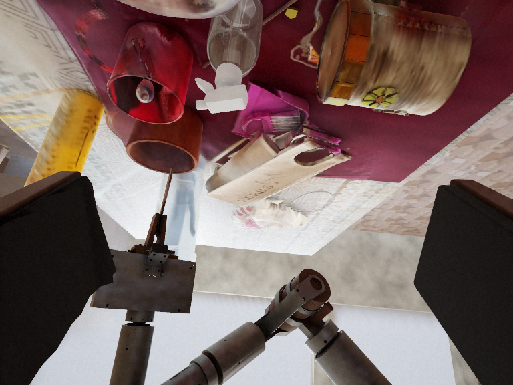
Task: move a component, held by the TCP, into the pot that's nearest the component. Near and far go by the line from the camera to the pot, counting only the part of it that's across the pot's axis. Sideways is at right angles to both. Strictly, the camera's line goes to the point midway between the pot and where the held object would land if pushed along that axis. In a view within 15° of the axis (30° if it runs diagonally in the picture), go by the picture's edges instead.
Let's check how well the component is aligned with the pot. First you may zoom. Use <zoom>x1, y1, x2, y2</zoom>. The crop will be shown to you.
<zoom>100, 100, 260, 260</zoom>
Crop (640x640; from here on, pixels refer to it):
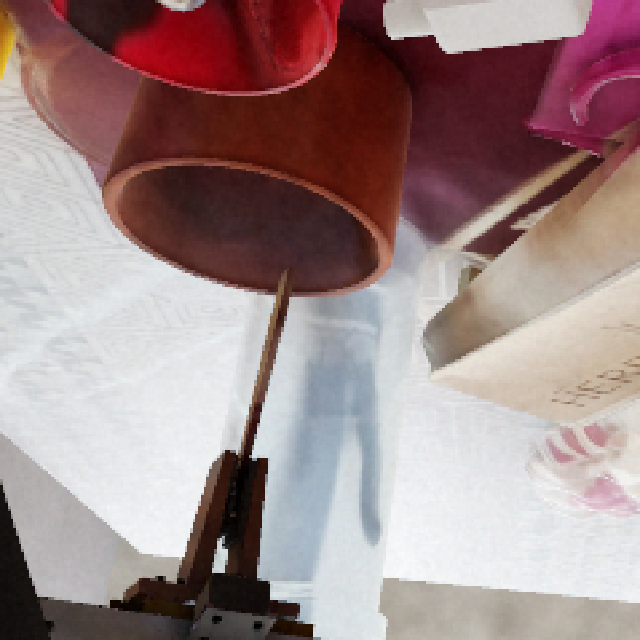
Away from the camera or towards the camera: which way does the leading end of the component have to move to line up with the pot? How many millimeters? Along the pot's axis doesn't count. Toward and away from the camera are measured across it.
Can't tell exactly from this view: probably between 22.0 mm towards and 10.0 mm towards. I'd look again from closer, or from another side.
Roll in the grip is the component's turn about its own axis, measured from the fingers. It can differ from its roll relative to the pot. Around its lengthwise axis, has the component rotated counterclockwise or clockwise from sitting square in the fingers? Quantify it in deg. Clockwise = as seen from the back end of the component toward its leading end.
Hard to tell from this view: probably between 29° clockwise and 12° counterclockwise. I'd look again from closer, or from another side.
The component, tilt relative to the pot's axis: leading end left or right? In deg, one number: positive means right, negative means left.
+1
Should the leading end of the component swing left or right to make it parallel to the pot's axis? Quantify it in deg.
1° left
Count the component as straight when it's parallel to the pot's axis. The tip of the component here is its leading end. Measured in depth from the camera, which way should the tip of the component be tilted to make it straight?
Away from the camera
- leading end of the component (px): (288, 272)
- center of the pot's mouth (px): (251, 234)
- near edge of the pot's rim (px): (262, 173)
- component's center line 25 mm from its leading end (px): (277, 321)
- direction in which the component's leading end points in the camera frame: [0.12, -0.93, 0.35]
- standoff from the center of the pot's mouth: 5.6 mm
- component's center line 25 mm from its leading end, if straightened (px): (278, 320)
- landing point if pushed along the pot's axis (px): (291, 261)
